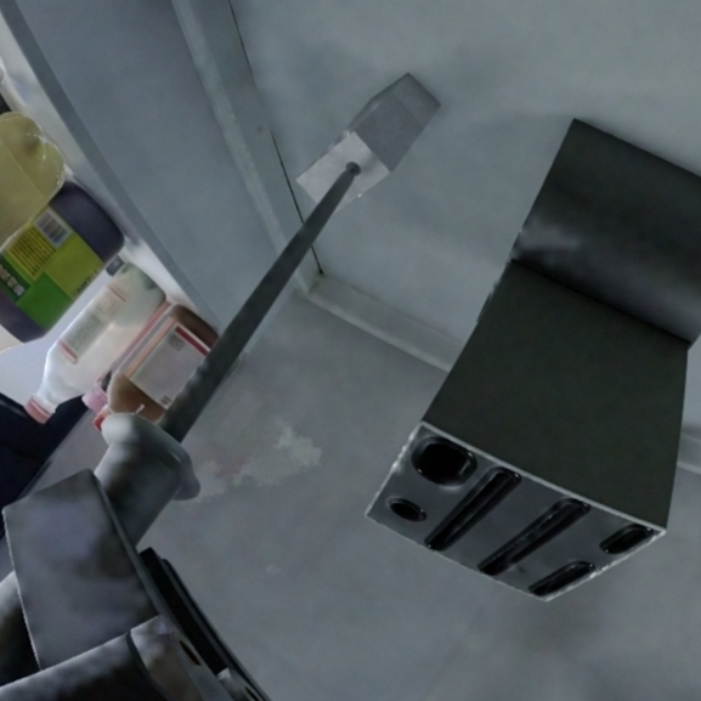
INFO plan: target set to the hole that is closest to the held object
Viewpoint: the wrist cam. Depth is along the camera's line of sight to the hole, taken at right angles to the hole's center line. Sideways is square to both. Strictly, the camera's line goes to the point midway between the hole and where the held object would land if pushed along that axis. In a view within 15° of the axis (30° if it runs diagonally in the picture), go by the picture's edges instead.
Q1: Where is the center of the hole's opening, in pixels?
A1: (353, 169)
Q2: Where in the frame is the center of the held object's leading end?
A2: (352, 170)
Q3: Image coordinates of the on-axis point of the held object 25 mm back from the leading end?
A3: (337, 191)
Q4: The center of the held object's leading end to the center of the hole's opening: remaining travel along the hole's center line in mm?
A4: 1 mm
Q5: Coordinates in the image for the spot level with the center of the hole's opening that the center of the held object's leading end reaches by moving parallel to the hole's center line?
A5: (353, 168)
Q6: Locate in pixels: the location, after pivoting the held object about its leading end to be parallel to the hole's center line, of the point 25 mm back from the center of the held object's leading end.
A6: (331, 194)
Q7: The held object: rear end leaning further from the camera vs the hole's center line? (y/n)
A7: no
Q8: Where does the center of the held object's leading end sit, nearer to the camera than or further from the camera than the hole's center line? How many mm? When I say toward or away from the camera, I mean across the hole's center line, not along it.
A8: 0 mm
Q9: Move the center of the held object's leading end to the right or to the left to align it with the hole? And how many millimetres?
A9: 0 mm
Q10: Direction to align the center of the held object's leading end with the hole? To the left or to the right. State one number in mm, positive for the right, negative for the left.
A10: 0
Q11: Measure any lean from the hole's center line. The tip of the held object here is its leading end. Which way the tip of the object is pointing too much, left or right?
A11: It points too much to the left.
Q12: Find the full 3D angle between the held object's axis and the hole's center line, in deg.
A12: 9 degrees
